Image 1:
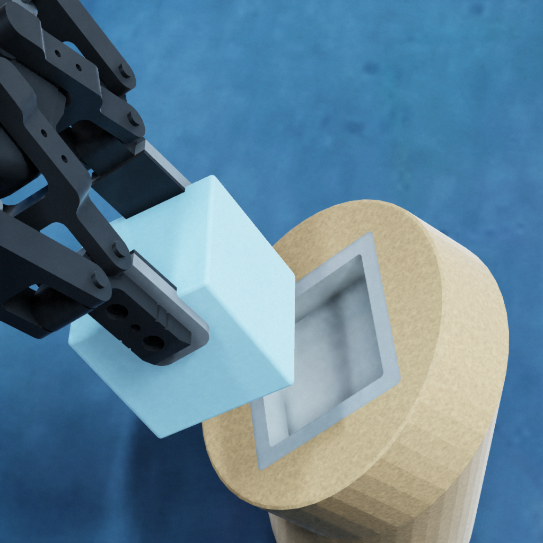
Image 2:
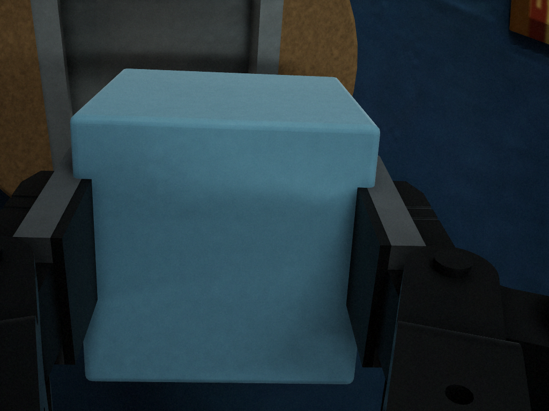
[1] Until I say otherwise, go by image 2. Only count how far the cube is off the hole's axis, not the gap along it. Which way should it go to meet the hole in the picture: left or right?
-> Left
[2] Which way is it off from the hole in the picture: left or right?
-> Right
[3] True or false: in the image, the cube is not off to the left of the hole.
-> True
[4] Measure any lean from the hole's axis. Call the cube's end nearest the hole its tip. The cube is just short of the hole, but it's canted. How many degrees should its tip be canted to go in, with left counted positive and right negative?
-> +7°
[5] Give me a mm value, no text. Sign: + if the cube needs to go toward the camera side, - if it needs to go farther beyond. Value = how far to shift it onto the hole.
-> 12.1
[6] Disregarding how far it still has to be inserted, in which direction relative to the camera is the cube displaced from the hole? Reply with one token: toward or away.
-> away
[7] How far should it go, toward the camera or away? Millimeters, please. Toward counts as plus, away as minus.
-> +12.1 mm
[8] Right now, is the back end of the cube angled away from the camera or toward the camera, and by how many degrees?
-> Toward the camera, 16 degrees
